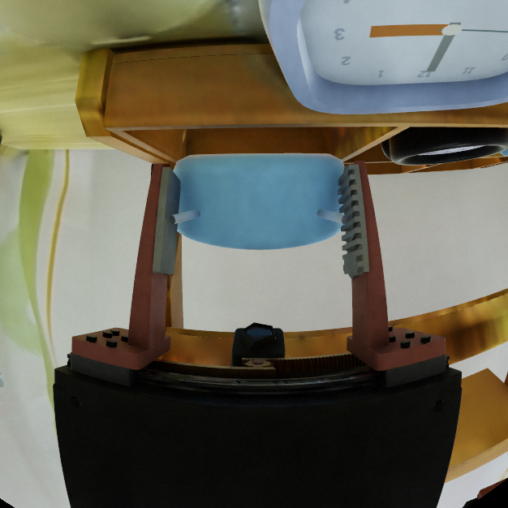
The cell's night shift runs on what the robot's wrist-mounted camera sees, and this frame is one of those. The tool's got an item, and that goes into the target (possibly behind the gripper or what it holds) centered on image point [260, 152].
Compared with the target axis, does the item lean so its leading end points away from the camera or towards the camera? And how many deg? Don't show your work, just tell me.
towards, 8 deg
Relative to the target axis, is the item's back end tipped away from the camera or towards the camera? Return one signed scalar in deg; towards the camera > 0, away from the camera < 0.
-8
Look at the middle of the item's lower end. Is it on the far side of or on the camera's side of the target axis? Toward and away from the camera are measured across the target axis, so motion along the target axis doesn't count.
camera's side
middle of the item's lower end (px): [259, 155]
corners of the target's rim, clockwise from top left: [121, 129], [400, 127], [333, 163], [183, 164]
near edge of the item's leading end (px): [259, 153]
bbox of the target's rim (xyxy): [121, 127, 400, 164]
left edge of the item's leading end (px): [185, 155]
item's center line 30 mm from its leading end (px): [259, 212]
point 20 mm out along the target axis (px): [260, 184]
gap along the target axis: 6.3 mm
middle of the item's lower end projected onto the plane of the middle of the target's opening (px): [259, 143]
